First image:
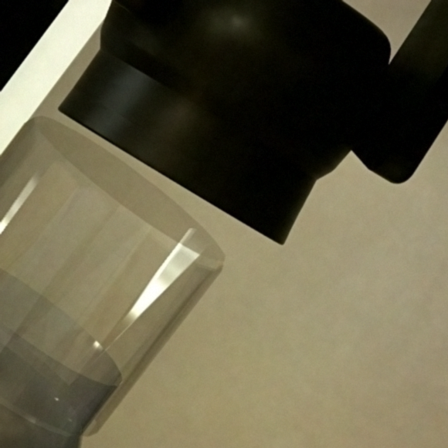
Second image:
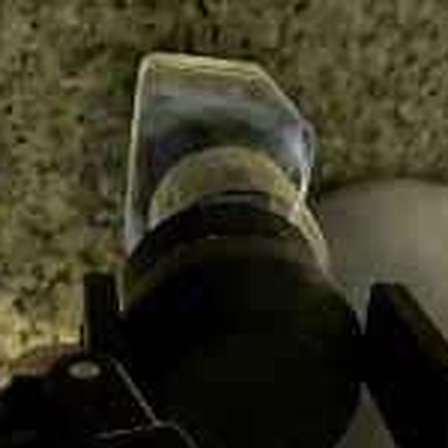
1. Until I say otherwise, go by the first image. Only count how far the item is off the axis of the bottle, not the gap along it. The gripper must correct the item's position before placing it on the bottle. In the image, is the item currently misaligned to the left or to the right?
To the right

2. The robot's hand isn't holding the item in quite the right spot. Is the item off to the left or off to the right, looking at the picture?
It's off to the right.

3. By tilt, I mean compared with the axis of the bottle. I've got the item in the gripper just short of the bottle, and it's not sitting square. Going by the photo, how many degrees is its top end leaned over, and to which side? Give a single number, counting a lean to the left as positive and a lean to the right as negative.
6.0°

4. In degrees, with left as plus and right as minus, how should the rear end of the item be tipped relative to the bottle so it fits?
-6.0°

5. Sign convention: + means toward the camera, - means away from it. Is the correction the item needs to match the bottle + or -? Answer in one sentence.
The correction is +.

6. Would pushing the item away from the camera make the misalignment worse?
Yes

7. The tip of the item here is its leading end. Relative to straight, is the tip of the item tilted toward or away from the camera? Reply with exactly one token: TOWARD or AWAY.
TOWARD
